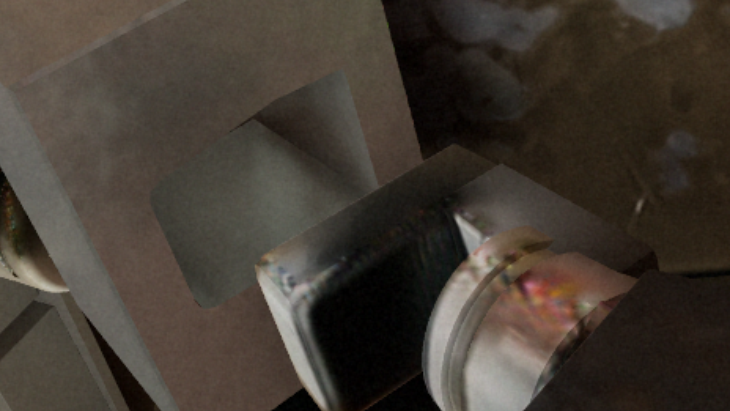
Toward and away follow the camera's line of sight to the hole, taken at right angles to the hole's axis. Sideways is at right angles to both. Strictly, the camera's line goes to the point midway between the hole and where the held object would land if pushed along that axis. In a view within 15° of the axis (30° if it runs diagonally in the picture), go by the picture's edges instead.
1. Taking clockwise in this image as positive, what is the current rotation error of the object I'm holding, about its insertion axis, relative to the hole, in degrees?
+2°

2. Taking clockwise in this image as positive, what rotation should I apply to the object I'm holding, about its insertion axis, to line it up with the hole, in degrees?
-2°

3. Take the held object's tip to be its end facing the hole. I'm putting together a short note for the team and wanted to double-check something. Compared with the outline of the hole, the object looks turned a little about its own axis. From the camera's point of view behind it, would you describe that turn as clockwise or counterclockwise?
Clockwise

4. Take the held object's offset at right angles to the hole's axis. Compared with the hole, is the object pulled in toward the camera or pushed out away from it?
Pulled in

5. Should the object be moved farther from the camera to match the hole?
Yes

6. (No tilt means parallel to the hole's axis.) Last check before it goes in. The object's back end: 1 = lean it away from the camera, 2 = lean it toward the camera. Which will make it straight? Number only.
1
